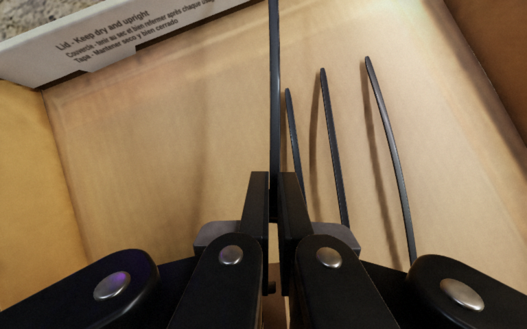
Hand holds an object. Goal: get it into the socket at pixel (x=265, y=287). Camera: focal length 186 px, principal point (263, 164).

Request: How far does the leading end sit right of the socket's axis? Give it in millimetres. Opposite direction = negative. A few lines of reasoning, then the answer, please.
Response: Leading end at (274, 222), socket at (265, 287)
Gap along the axis ≈ 28.9 mm
Pushed straight in, it lands at (281, 285)
Its miss has a component of 16.6 px right
Scale that way ≈ 2.29 px/mm
Offset = 16.6 / 2.29 = 7.2 mm
Answer: 7.2
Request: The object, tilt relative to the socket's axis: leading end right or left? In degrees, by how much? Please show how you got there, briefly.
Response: Leading end at (274, 222)
50 mm back along its center line: (271, 105)
If it were straight, that would be at (259, 101)
The difference has a component of 13.0 px right
At about 2.42 px/mm, that's 13.0 / 2.42 = 5.4 mm
Its rear end leans asin(5.4 / 50) = 6° that way, so its leading end points left
Answer: 6° left
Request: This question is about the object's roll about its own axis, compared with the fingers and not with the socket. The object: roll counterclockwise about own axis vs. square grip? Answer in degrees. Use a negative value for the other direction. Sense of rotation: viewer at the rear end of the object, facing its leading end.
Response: -12
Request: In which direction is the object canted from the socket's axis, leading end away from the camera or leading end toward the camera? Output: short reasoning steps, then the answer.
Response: If it were straight, the object would be seen about 66° from end-on
It's seen about 75° from end-on
Its rear end leans 75 - 66 = 9° away from the camera, so its leading end points toward the camera
Answer: toward
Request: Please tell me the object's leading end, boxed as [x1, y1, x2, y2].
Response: [264, 220, 283, 224]
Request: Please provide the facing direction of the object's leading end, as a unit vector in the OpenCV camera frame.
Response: [0.02, 1.00, -0.04]
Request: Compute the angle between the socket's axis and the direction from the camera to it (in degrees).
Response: 50
